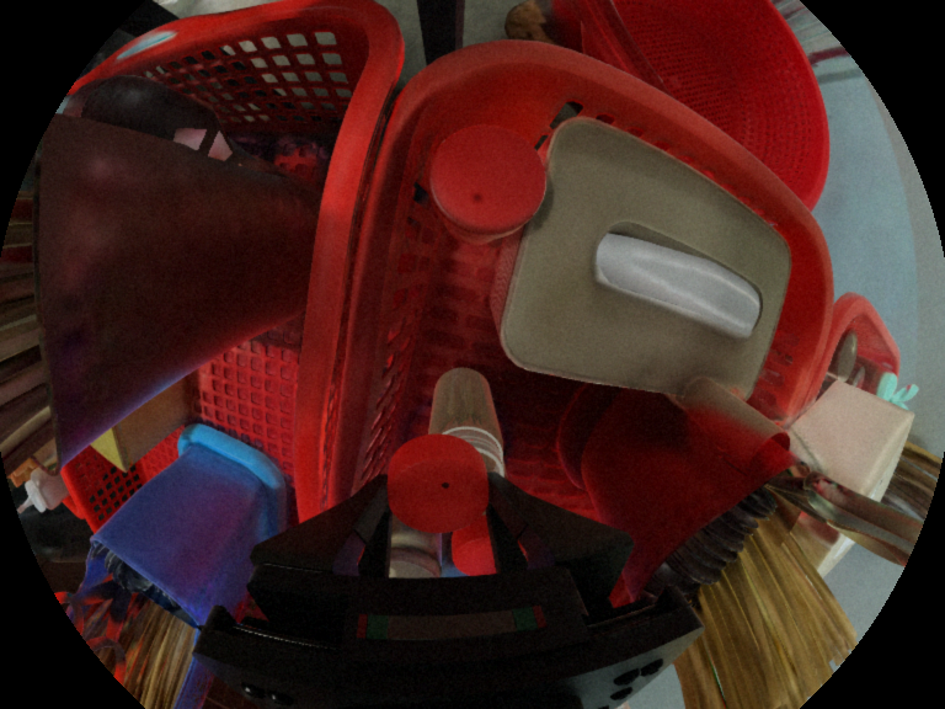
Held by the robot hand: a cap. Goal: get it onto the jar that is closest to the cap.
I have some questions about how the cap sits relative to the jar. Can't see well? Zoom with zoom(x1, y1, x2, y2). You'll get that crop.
zoom(330, 350, 550, 570)
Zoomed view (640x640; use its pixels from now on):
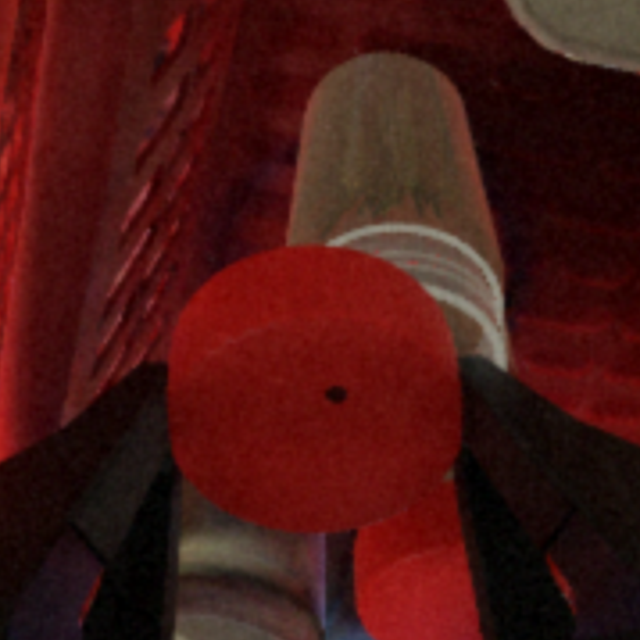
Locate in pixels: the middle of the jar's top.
(397, 375)
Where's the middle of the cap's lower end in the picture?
(312, 364)
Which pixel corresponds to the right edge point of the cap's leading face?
(454, 359)
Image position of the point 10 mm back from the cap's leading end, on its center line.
(314, 406)
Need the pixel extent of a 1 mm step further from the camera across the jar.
4.9
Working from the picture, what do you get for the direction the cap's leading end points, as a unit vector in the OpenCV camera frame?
[-0.12, -0.29, 0.95]
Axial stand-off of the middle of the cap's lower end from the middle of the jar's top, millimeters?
4.0 mm
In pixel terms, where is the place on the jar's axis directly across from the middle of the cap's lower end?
(398, 391)
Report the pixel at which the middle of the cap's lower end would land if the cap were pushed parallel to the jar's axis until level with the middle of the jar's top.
(313, 349)
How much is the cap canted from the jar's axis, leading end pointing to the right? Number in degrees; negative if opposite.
-4.0
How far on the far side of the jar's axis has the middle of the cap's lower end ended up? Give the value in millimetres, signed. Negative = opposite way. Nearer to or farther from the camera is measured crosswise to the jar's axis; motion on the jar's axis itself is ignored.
-5.0
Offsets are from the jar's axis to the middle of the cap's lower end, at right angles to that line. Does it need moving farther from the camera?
Yes.
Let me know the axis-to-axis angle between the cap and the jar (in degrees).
4.0
